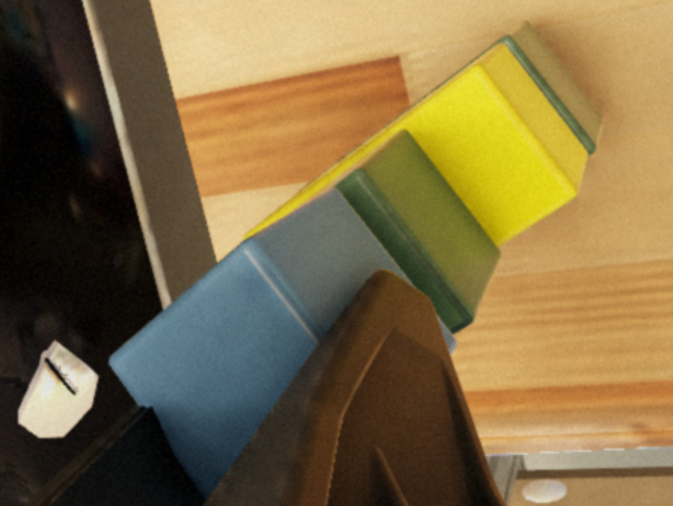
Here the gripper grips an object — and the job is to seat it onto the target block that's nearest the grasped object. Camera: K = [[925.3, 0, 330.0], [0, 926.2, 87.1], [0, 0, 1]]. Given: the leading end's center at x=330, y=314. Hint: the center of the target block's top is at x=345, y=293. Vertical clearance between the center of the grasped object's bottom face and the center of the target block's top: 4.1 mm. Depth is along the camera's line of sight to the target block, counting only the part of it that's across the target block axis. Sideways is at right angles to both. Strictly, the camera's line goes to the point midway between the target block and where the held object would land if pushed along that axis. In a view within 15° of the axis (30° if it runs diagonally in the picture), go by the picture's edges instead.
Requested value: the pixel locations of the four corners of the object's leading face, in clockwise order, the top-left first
x=211, y=290, x=336, y=183, x=462, y=342, x=323, y=440
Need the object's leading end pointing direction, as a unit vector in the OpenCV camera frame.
[0.38, -0.13, 0.91]
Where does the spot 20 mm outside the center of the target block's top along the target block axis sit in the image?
x=300, y=351
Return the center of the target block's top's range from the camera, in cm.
14.8 cm
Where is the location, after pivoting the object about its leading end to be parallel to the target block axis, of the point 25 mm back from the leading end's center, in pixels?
x=266, y=396
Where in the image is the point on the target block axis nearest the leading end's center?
x=337, y=304
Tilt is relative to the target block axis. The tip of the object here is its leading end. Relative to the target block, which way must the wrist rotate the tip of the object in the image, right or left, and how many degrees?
Left, 5 degrees
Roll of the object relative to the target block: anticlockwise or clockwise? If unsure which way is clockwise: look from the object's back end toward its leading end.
anticlockwise
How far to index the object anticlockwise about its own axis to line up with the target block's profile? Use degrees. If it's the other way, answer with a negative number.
-4
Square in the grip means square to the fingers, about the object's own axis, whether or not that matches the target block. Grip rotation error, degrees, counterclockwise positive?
+13°
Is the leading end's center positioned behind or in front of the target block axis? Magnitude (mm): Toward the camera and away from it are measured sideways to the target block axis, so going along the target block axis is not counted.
behind, 2.3 mm
